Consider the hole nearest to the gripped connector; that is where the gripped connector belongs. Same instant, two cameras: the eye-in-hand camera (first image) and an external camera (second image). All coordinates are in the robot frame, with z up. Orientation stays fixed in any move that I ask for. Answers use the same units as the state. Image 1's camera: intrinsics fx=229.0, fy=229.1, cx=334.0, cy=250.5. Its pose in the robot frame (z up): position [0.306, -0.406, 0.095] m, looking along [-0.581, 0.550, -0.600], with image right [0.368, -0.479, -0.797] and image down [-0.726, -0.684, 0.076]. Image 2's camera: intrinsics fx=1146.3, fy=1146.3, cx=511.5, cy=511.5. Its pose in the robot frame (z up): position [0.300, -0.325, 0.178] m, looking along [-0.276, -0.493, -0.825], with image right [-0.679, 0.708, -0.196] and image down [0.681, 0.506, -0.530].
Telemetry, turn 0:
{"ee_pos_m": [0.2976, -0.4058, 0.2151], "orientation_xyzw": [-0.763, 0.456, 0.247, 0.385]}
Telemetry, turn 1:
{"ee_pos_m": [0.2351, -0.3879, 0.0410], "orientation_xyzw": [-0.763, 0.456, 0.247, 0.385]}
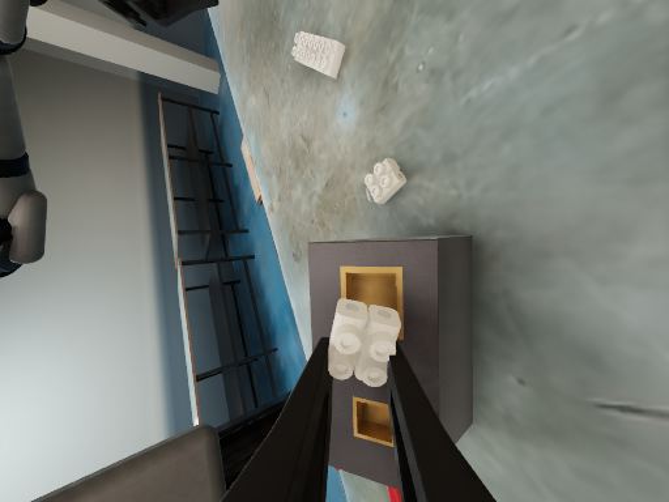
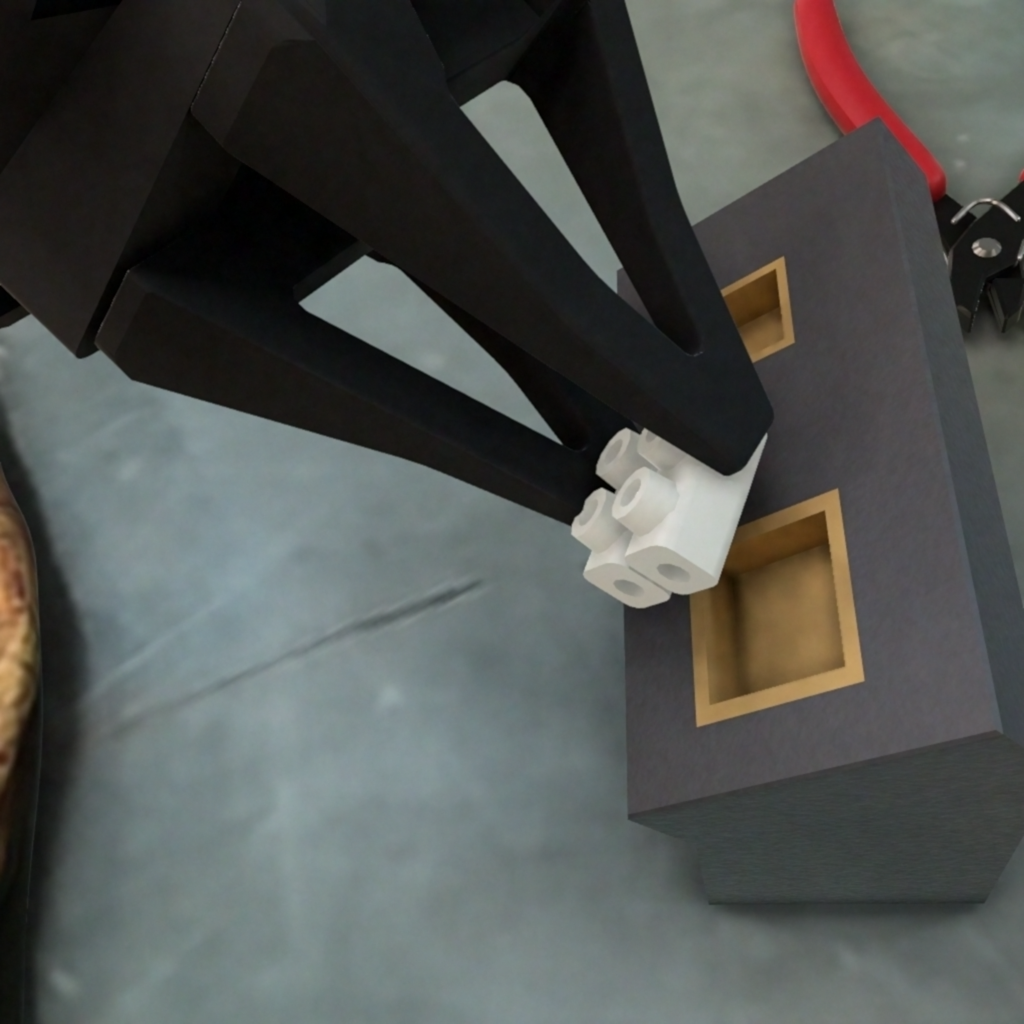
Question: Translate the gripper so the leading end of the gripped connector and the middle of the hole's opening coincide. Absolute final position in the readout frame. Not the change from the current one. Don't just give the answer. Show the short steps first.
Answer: Now at [0.2351, -0.3879, 0.0410]
Move by [-0.0007, 0.0102, -0.0141]
x: 0.2351 - 0.0007 = 0.2344
y: -0.3879 + 0.0102 = -0.3777
z: 0.0410 - 0.0141 = 0.0269
Answer: [0.2344, -0.3777, 0.0269]
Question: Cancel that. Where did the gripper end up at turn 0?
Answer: [0.2976, -0.4058, 0.2151]
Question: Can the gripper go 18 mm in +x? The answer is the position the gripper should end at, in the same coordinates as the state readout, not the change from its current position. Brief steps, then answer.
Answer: Now at [0.2351, -0.3879, 0.0410]
Move by [0.0180, 0.0000, 0.0000]
x: 0.2351 + 0.0180 = 0.2531
y: -0.3879 + 0.0000 = -0.3879
z: 0.0410 + 0.0000 = 0.0410
Answer: [0.2531, -0.3879, 0.0410]
